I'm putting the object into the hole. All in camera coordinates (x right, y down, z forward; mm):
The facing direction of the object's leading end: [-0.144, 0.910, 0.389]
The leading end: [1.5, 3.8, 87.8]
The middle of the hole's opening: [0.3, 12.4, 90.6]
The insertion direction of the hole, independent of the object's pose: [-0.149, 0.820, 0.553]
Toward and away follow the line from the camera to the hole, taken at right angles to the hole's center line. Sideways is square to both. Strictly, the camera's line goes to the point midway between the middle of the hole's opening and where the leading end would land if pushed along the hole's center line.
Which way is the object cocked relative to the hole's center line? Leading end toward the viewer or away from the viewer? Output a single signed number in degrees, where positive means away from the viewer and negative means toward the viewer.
-11
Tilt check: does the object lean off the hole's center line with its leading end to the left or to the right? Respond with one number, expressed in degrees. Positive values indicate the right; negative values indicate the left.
2
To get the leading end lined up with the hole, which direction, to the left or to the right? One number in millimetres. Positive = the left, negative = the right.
0
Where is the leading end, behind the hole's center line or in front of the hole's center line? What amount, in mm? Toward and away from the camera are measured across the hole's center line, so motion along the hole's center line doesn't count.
behind, 3 mm
